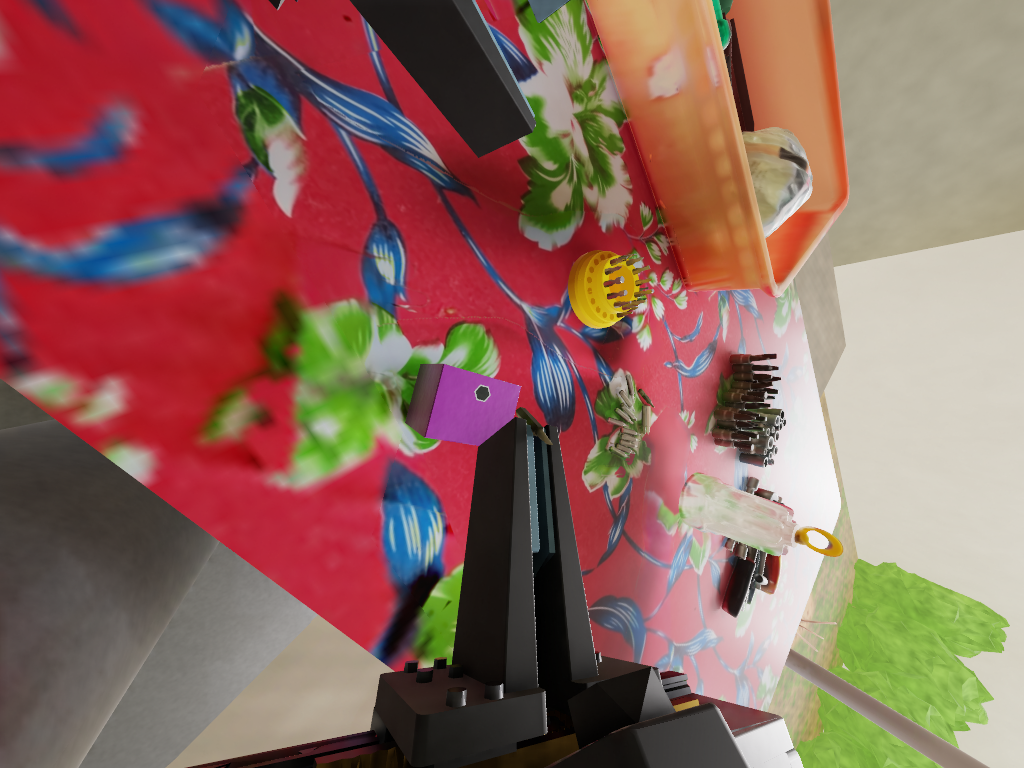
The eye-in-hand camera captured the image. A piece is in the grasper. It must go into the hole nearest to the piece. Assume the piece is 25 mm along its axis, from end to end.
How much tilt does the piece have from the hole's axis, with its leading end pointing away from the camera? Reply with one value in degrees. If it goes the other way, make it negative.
6
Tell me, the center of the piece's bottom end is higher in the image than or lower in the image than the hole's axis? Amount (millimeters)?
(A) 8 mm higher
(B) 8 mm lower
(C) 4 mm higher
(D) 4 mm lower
D
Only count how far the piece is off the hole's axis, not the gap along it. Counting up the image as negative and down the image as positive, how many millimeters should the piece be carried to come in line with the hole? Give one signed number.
-4 mm
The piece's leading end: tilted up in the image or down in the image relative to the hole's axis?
Up
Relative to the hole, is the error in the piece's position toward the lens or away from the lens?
Away from the lens
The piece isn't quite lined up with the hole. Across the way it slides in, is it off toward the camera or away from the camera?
away
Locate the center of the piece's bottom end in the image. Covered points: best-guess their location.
x=520, y=411
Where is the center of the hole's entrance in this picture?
x=482, y=393
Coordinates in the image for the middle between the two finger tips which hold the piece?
x=515, y=439
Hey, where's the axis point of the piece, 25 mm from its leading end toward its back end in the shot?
x=549, y=443
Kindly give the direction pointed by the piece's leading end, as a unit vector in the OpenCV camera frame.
[-0.33, -0.32, 0.89]
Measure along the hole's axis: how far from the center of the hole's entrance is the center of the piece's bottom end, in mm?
31 mm
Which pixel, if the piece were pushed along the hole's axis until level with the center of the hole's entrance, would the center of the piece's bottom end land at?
x=485, y=402
